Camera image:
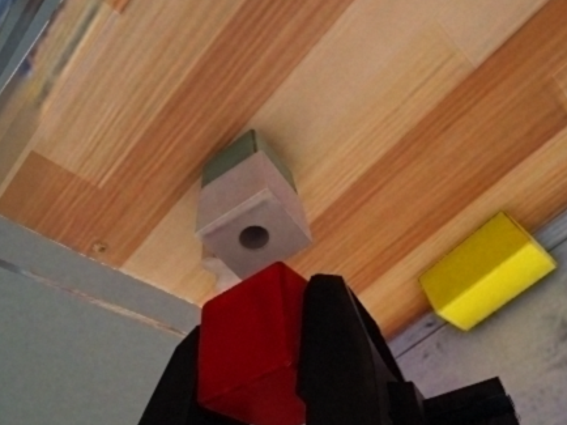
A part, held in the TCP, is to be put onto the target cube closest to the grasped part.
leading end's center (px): [274, 303]
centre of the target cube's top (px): [255, 240]
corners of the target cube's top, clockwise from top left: [192, 235], [267, 187], [315, 244], [245, 285]
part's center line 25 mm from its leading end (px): [280, 388]
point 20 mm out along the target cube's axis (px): [260, 280]
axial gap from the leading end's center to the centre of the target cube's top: 29 mm
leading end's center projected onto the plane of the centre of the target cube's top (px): [265, 241]

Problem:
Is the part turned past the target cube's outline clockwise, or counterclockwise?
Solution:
counterclockwise

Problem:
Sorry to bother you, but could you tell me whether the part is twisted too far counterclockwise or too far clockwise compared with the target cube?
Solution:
Counterclockwise

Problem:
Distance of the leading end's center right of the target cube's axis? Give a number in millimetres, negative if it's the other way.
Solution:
3

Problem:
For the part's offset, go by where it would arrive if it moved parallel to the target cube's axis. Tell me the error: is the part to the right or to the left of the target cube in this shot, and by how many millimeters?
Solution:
To the right, 3 millimeters

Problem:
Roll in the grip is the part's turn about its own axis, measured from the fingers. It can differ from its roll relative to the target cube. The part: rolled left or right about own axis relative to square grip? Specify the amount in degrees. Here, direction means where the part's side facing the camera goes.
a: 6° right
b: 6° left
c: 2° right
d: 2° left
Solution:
b

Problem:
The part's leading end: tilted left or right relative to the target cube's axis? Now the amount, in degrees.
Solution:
right, 3°

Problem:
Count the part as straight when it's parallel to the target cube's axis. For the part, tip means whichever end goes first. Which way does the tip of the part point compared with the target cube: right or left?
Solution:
Right

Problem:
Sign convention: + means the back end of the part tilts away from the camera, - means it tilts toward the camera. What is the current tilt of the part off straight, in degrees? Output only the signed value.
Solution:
+9

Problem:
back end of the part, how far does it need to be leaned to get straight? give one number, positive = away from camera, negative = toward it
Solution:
-9°
